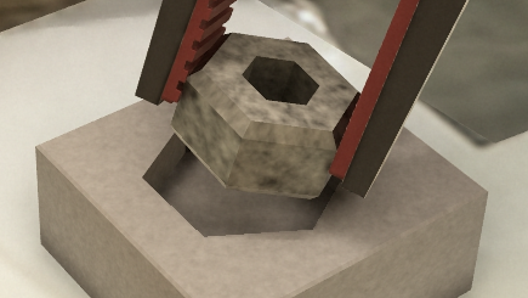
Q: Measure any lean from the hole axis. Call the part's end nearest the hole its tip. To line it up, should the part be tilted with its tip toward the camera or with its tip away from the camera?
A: Tilt it 2° with its tip away from the camera.

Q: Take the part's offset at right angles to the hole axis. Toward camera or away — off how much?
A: 1.4 mm toward the camera.

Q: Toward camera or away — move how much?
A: 1.4 mm away from the camera.

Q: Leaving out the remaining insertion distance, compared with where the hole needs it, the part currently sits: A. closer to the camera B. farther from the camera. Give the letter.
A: A

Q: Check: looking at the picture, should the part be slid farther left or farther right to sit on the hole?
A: Farther left

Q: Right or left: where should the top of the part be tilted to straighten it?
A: left

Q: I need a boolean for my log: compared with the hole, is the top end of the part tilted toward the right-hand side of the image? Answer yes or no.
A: yes

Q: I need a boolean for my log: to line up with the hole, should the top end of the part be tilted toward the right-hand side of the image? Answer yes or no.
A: no
